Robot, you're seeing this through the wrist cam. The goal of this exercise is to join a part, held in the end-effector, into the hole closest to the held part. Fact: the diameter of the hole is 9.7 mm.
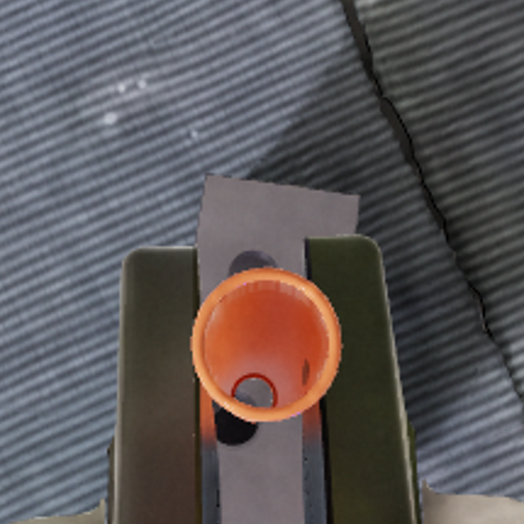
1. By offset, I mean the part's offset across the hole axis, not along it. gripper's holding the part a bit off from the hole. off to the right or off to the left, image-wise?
to the right
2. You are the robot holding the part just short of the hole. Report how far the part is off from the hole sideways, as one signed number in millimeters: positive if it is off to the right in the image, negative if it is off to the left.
+3.7 mm
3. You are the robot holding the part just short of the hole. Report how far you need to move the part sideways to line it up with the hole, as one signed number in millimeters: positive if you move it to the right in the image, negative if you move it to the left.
-3.7 mm
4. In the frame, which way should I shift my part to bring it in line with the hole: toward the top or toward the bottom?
bottom
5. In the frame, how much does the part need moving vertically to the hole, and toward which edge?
2.7 mm, toward the bottom edge
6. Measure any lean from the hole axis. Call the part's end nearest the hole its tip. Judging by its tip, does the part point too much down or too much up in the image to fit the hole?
up
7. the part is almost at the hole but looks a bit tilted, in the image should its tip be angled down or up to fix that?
its tip should be angled down.
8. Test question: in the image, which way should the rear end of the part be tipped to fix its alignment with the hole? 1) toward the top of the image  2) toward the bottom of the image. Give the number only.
1
